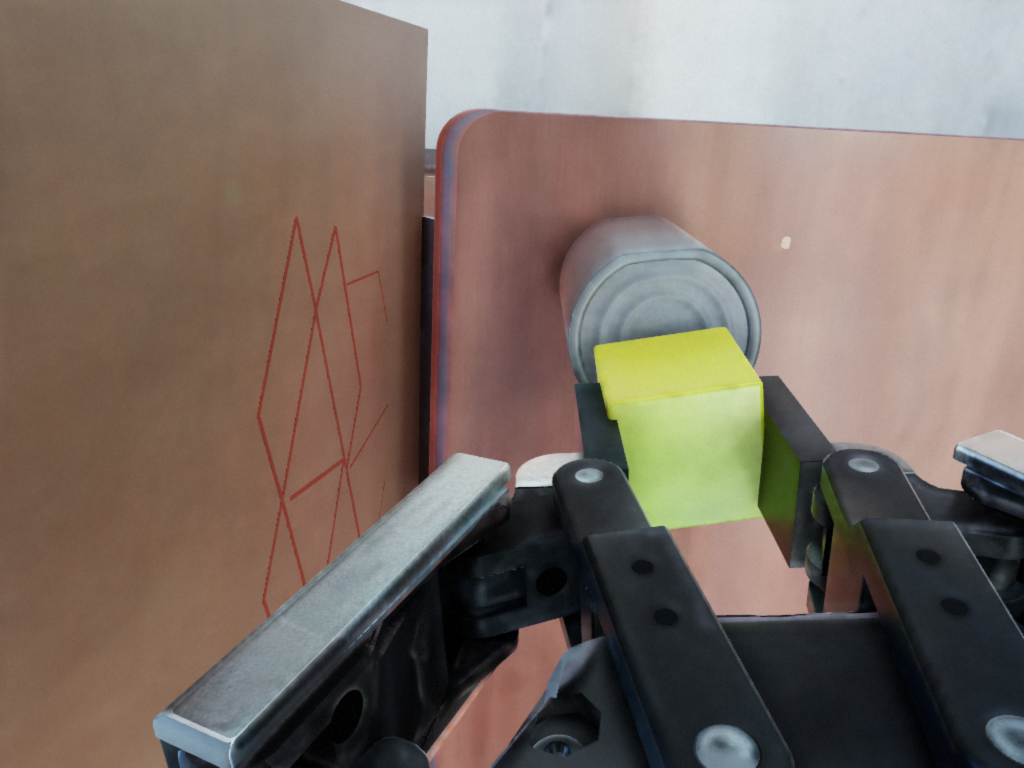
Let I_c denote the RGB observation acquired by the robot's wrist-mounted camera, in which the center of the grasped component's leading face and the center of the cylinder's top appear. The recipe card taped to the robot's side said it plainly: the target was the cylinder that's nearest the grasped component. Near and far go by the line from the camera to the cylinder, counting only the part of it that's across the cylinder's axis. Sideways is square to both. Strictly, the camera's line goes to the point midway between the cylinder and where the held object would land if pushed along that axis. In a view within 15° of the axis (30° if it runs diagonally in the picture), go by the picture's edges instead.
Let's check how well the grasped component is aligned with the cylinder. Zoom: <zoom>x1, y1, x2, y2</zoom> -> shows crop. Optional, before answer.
<zoom>390, 160, 820, 590</zoom>
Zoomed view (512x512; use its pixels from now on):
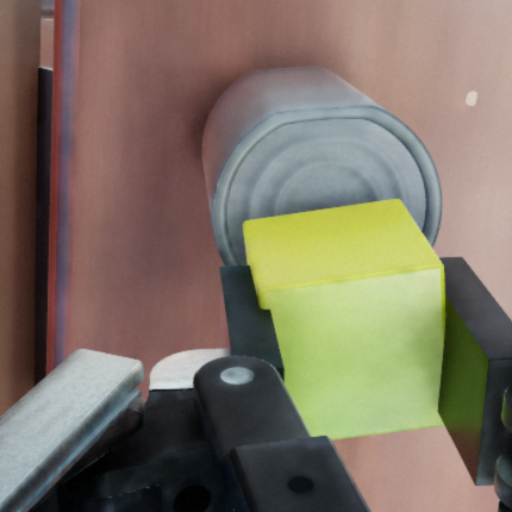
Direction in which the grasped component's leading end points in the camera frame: [0.00, -0.43, 0.90]
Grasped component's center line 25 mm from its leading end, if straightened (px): (351, 332)
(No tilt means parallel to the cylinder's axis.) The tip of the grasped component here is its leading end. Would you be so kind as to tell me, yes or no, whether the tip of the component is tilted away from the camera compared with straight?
No
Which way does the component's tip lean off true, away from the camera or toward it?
Toward
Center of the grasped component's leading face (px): (327, 282)
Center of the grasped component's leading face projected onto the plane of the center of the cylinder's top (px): (323, 273)
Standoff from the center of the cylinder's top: 4.8 mm
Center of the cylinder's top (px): (326, 213)
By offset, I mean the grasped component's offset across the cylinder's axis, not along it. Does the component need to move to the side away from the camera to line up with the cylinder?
No
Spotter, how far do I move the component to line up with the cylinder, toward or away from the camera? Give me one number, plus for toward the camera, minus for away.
+10.6 mm
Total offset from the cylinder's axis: 12.1 mm
